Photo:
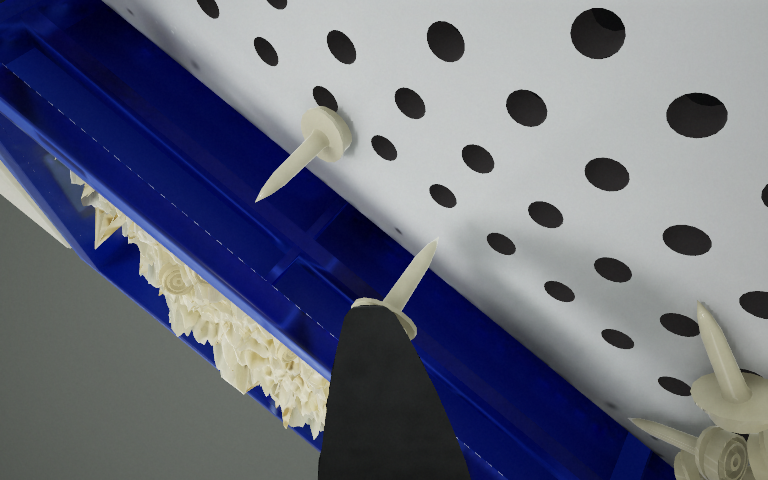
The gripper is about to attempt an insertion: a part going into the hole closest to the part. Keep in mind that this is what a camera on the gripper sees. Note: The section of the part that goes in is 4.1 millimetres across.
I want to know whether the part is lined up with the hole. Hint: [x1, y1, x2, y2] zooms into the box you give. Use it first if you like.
[380, 140, 570, 330]
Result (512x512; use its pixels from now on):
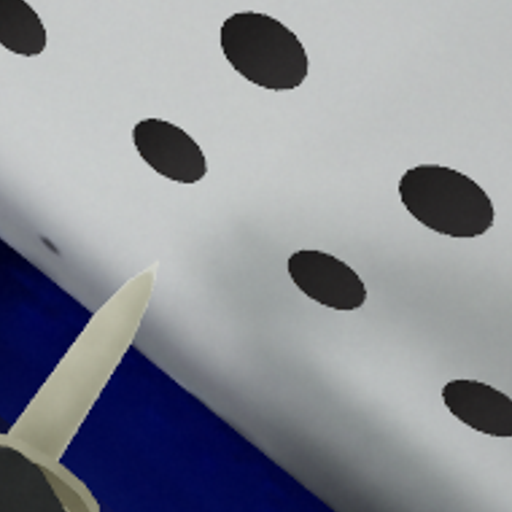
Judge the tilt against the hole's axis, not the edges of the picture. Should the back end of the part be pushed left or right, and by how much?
Left, 2°
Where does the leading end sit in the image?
(159, 259)
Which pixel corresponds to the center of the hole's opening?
(169, 151)
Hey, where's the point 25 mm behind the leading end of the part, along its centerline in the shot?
(47, 425)
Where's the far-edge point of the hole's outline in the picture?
(155, 170)
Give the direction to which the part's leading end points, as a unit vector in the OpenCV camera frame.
[0.52, -0.71, 0.48]
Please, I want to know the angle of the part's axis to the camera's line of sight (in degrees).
58 degrees
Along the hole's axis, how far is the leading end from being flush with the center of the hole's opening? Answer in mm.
13.2 mm
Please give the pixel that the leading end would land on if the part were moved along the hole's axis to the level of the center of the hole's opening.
(216, 182)
